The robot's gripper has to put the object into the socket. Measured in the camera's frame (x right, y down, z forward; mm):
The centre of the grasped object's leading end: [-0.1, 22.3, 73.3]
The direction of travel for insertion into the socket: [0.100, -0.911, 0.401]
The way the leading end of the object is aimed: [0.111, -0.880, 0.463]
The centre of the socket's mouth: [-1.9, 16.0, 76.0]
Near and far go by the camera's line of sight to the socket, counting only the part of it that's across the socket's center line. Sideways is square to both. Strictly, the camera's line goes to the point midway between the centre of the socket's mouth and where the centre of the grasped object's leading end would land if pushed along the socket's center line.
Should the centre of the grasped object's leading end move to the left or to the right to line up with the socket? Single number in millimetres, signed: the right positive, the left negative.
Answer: -2.5

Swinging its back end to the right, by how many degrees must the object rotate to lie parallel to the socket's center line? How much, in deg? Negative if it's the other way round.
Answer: 1

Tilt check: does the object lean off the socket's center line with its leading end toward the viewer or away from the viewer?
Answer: Away
